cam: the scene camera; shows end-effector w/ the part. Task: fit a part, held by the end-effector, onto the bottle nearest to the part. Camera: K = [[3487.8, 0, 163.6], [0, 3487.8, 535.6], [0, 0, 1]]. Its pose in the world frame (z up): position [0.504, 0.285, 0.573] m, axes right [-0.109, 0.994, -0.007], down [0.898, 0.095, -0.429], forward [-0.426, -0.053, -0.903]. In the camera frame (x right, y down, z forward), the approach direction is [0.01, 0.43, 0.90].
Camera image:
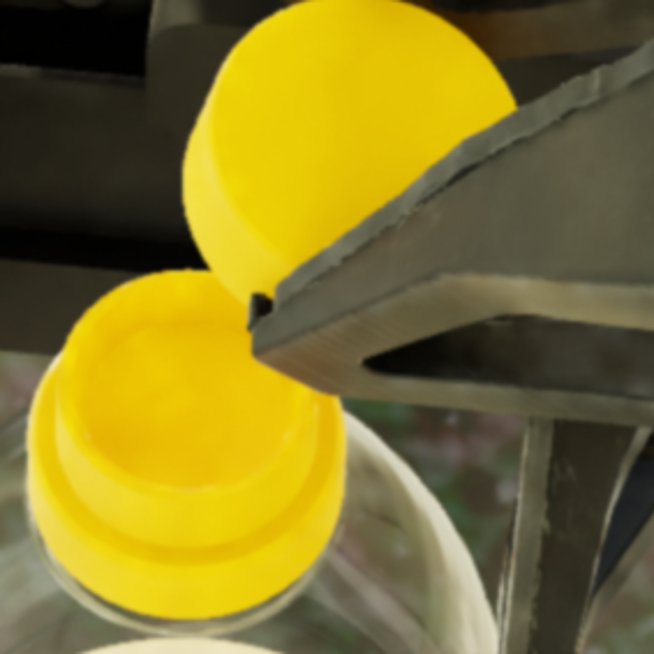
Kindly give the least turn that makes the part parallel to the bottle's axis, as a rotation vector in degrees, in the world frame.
[10, -6, 0]
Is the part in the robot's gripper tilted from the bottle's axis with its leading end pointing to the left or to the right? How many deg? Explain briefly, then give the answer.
Leading end at [340, 195]
10 mm back along its center line: [363, 148]
If it were straight, that would be at [344, 136]
The difference has a component of 19.4 px to the right
At about 11.36 px/mm, that's 19.4 / 11.36 = 1.7 mm
Its upper end leans asin(1.7 / 10) = 10° that way, so its leading end points to the left
Answer: left, 10 degrees
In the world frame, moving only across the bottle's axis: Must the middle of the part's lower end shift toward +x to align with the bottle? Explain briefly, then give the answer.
Move to the right ≈ -13.6 mm, along [-0.07, 1.00, 0.00]
Move further from the camera ≈ -8.4 mm, along [-1.00, -0.07, 0.00]
x: -13.6 × -0.07 + -8.4 × -1.0 = 9.4 mm
Answer: yes
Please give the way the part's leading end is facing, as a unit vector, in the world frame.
[-0.10, -0.18, -0.98]
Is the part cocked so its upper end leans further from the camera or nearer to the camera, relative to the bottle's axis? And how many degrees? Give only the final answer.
nearer, 6 degrees
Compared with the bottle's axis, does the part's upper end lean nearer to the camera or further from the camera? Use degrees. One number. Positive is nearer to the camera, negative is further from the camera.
6
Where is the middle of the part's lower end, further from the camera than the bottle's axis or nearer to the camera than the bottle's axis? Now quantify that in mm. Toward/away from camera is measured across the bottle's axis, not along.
further, 8.4 mm
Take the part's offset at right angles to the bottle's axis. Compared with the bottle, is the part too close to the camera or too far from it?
Too far
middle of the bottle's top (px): [187, 380]
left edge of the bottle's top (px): [55, 376]
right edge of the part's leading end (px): [495, 211]
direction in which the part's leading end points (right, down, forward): [-0.16, 0.31, 0.94]
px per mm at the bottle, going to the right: 10.5
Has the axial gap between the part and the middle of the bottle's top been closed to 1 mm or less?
no
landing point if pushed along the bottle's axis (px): [331, 308]
